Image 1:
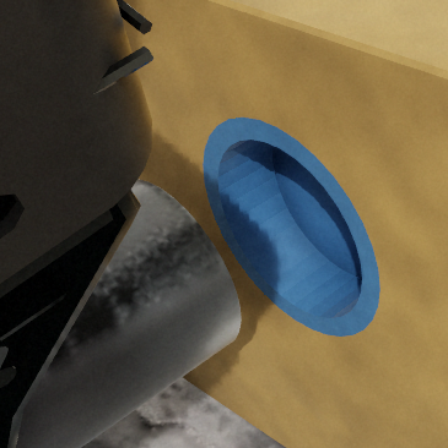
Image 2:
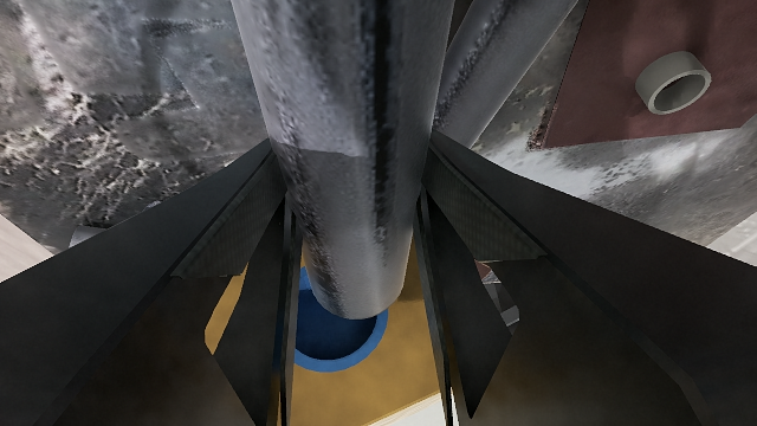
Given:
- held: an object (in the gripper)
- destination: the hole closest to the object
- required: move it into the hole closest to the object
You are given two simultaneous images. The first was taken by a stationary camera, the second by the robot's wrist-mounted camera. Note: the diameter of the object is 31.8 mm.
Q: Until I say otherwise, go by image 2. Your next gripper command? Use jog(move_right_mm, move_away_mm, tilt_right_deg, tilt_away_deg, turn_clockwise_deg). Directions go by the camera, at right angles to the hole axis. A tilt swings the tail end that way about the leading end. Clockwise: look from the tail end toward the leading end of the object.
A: jog(-11.3, -5.8, -1, 0, 0)

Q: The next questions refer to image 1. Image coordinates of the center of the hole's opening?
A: (286, 232)

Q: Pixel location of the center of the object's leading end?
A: (177, 263)

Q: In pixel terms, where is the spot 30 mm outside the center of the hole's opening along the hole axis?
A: (136, 330)

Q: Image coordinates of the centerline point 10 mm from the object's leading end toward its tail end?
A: (126, 294)

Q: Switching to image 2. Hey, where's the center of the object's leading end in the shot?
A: (357, 273)

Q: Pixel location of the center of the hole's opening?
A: (330, 311)

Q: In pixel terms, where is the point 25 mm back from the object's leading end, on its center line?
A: (355, 235)

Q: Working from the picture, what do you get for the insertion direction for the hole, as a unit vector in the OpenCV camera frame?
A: [-0.01, 0.56, 0.83]

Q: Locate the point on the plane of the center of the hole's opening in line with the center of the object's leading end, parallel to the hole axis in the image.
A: (358, 290)

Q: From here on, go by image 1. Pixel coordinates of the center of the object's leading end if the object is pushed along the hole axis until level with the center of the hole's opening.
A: (241, 224)

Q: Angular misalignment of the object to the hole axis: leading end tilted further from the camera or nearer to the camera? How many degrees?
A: 1 degree nearer

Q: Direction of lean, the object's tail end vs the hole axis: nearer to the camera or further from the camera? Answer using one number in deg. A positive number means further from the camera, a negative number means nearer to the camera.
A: 1
